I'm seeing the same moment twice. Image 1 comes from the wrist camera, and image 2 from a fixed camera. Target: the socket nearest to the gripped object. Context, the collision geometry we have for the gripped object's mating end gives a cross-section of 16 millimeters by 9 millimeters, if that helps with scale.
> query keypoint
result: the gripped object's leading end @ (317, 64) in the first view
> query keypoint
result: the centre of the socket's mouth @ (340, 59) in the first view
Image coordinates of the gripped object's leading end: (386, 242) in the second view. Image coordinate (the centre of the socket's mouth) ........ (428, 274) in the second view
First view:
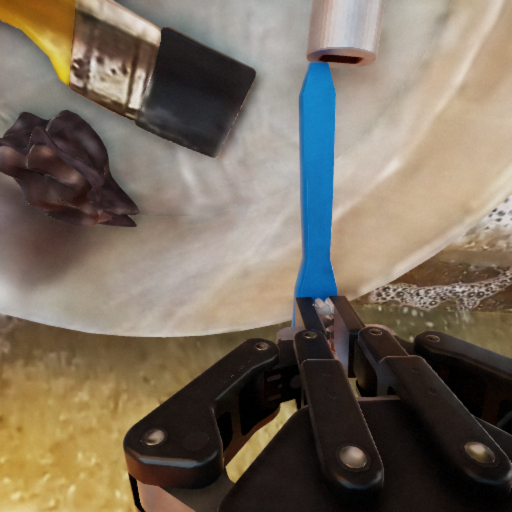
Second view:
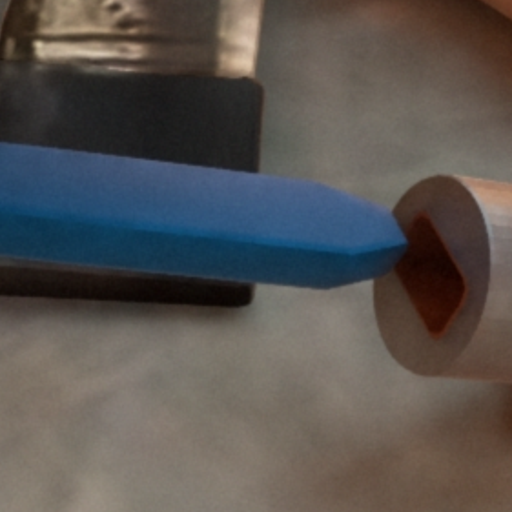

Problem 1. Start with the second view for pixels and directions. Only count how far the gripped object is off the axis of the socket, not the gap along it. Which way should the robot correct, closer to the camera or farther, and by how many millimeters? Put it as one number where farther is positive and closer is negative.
-9 mm

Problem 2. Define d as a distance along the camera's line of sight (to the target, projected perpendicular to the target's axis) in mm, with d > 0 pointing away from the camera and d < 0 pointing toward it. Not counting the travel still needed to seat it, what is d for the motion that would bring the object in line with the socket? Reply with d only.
-9

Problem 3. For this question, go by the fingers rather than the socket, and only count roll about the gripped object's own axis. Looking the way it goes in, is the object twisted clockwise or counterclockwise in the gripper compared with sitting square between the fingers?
It's twisted clockwise in the gripper.

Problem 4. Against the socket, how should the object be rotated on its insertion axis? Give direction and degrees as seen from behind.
Anticlockwise 5.3°

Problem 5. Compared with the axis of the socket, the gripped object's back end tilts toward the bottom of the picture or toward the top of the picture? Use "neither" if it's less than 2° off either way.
neither

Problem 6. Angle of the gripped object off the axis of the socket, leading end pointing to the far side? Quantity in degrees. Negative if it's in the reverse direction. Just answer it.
7.1

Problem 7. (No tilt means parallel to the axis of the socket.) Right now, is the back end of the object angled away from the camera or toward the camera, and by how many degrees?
Toward the camera, 7.1 degrees
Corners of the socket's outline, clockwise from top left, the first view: (323, 54), (364, 57), (356, 64), (318, 60)
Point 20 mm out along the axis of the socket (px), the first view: (334, 108)
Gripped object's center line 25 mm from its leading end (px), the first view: (317, 123)
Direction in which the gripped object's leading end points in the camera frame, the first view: [-0.03, -0.98, -0.21]
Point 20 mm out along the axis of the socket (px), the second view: (315, 261)
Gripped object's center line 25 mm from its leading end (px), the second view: (256, 228)
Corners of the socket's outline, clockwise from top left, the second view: (422, 208), (469, 288), (435, 341), (391, 261)
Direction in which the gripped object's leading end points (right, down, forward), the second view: [0.79, 0.07, 0.60]
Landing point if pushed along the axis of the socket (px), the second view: (398, 244)
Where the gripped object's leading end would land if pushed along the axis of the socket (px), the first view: (318, 58)

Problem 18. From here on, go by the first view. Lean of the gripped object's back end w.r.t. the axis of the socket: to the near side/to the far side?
Near side

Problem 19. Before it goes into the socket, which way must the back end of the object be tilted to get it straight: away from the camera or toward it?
The back end must be tilted 2.8° away from the camera.
